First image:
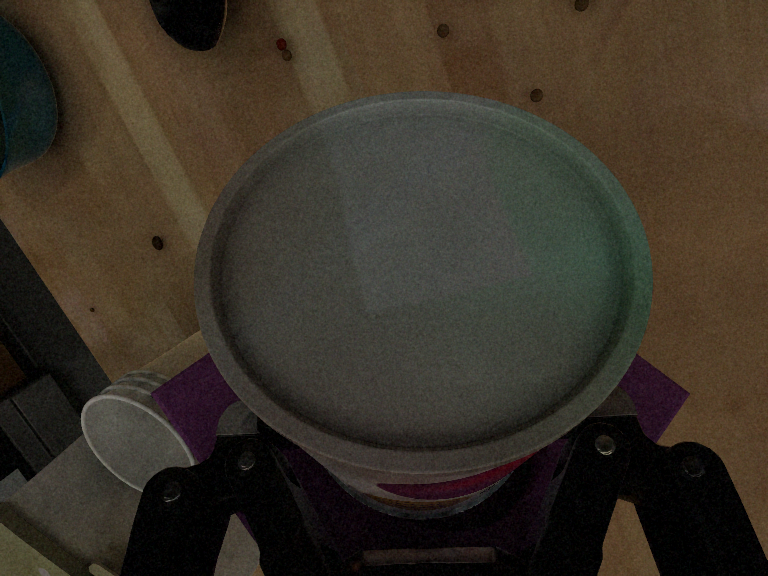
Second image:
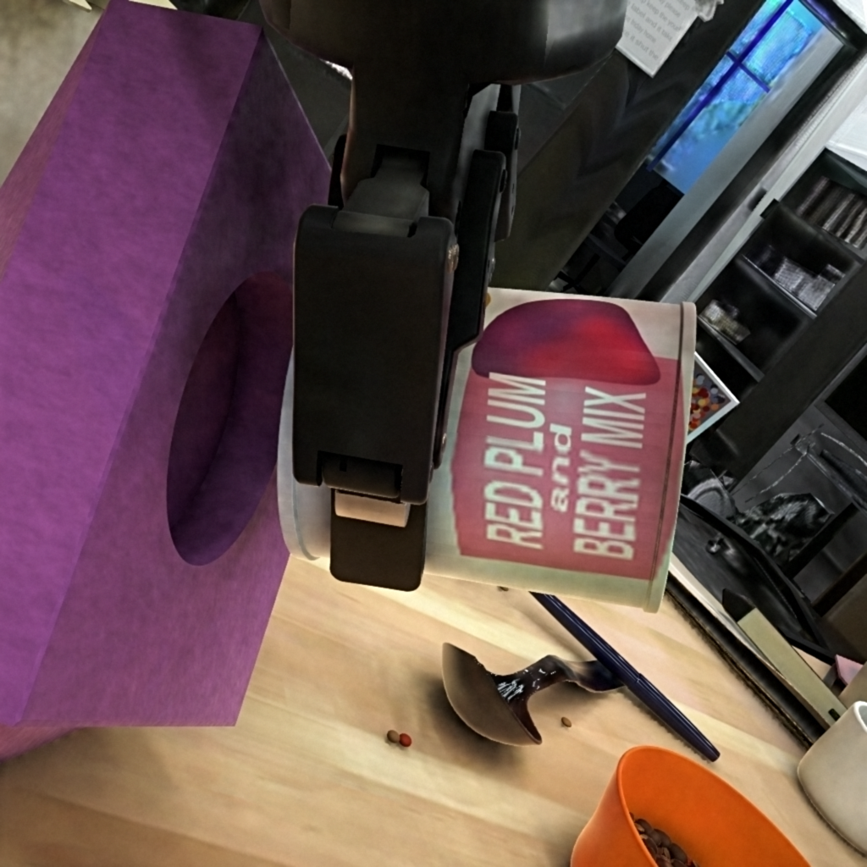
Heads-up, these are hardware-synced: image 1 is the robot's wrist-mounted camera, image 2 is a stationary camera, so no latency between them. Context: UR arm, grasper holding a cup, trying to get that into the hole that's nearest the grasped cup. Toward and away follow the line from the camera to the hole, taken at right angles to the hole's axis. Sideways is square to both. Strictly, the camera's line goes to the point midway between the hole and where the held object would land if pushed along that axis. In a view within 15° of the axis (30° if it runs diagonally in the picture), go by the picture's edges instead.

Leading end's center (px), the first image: (417, 396)
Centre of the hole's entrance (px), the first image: (444, 415)
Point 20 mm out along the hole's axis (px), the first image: (454, 395)
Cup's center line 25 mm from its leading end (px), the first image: (417, 371)
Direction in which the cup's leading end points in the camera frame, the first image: [0.06, 0.50, 0.86]
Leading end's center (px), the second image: (319, 413)
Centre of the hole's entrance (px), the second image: (239, 419)
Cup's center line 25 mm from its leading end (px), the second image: (413, 425)
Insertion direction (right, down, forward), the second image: [-0.95, -0.24, 0.20]
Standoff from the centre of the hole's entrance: 16.9 mm
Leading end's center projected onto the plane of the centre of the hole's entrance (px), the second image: (259, 398)
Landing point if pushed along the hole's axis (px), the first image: (412, 413)
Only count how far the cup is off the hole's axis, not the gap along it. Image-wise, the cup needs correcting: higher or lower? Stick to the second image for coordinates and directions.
Lower
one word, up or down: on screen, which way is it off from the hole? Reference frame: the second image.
up
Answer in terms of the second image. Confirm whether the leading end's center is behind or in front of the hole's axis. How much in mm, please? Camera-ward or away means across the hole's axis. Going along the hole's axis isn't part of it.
10.2 mm behind
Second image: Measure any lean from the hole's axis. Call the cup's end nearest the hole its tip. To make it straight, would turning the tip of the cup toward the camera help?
No
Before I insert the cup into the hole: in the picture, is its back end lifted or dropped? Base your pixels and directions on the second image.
Lifted
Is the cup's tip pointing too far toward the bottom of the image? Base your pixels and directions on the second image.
Yes
